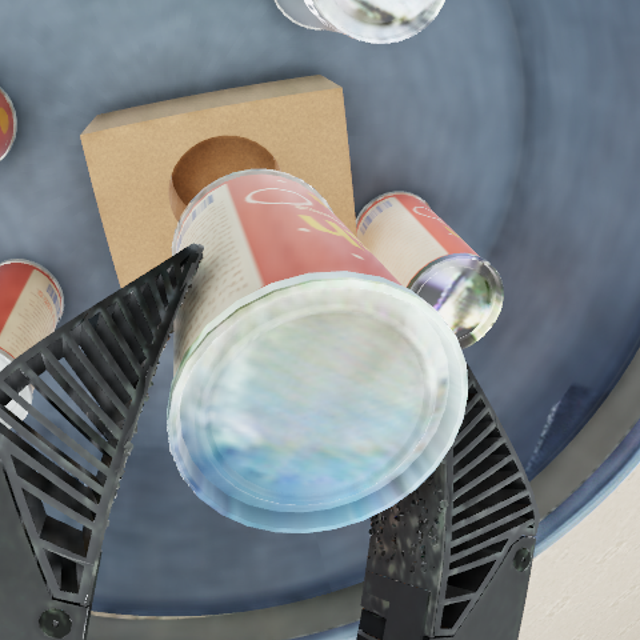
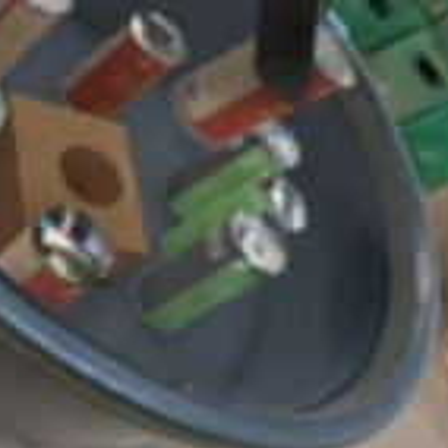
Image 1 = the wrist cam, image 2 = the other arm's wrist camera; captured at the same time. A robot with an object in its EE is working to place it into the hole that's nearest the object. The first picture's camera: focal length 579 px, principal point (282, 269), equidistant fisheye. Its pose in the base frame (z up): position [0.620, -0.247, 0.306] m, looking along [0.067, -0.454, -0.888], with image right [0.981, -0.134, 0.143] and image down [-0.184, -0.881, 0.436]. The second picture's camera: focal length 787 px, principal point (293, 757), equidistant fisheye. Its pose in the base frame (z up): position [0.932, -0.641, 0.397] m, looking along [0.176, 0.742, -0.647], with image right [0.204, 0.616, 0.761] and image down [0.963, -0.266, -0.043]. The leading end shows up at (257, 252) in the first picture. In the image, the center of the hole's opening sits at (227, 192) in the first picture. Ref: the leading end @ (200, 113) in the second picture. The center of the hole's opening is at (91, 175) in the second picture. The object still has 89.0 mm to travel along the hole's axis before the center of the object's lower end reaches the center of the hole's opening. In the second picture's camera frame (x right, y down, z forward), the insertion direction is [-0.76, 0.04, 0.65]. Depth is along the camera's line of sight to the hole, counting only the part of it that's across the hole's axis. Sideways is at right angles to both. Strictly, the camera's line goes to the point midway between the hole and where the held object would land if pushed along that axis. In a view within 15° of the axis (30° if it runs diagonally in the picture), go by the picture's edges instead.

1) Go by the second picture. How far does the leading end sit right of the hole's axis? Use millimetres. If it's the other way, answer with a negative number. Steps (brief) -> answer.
Leading end at (200, 113), hole at (91, 175)
Gap along the axis ≈ 89.0 mm
Pushed straight in, it lands at (104, 185)
Its miss has a component of 15.7 px right
Scale that way ≈ 1.44 px/mm
Offset = 15.7 / 1.44 = 10.9 mm
Answer: +10.9
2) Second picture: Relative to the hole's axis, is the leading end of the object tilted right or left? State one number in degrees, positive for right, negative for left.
-5
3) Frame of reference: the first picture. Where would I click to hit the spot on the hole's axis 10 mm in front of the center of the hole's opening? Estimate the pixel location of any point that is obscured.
(228, 199)
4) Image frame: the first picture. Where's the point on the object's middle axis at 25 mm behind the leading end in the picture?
(269, 283)
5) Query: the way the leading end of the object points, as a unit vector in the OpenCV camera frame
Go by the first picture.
[-0.17, -0.34, 0.92]
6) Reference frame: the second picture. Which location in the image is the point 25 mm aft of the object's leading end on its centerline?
(234, 94)
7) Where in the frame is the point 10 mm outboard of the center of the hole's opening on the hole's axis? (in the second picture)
(101, 167)
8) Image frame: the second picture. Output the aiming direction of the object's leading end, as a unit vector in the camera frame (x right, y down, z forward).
[-0.82, 0.03, 0.57]
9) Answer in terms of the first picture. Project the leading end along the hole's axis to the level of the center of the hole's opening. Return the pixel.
(236, 169)
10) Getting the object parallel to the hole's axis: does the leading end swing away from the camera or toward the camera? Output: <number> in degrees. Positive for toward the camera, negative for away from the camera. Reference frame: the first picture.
+5
